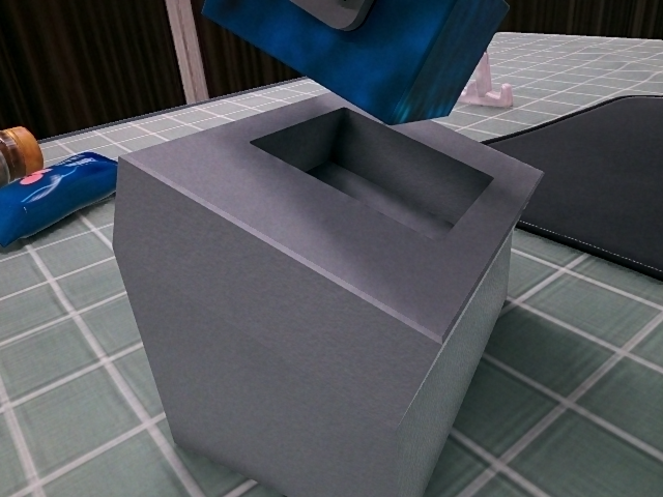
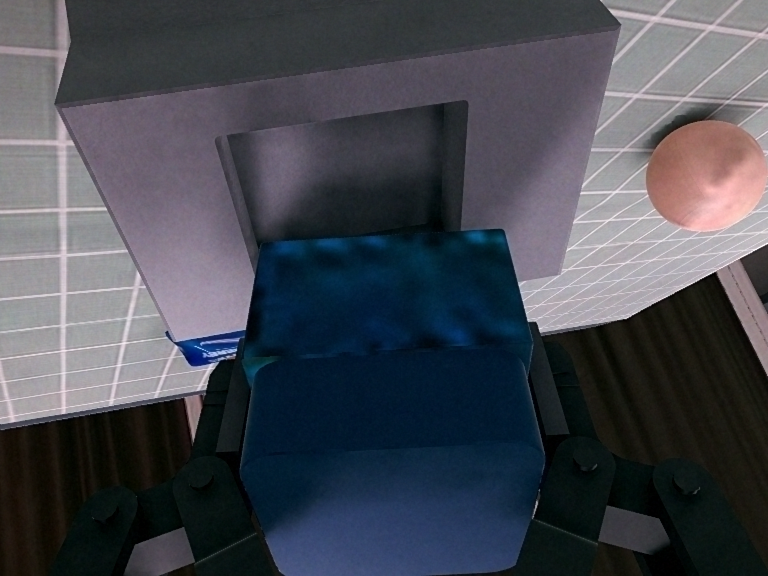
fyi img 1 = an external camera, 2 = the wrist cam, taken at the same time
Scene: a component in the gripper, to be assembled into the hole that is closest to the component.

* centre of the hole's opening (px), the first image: (382, 161)
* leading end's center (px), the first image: (339, 71)
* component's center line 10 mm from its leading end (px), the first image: (353, 39)
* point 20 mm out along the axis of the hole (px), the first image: (404, 104)
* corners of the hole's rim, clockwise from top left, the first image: (247, 142), (344, 106), (494, 177), (439, 243)
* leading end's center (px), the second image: (387, 318)
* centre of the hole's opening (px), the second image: (353, 213)
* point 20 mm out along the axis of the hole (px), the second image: (365, 263)
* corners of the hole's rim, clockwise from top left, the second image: (213, 136), (468, 99), (458, 270), (262, 303)
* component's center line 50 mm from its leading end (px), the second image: (394, 475)
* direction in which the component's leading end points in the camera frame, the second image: [-0.03, -0.70, 0.72]
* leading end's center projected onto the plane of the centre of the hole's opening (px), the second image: (374, 263)
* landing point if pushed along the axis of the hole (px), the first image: (320, 136)

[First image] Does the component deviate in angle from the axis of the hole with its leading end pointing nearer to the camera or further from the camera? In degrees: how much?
nearer, 6°

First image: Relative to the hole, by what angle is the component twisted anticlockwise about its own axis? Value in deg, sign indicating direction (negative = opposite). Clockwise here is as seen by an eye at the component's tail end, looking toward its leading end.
0

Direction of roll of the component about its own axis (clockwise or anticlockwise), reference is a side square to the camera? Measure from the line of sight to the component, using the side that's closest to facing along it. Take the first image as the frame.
clockwise

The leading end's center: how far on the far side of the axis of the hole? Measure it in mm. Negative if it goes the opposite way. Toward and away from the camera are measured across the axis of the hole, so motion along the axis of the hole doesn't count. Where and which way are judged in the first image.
3.3

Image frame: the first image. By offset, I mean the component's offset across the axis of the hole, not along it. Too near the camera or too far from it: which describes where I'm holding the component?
Too far from it.

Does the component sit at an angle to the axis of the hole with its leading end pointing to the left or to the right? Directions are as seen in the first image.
left

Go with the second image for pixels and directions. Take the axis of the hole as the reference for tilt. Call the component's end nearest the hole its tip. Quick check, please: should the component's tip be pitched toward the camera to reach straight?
Yes

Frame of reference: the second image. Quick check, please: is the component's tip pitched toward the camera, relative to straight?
No
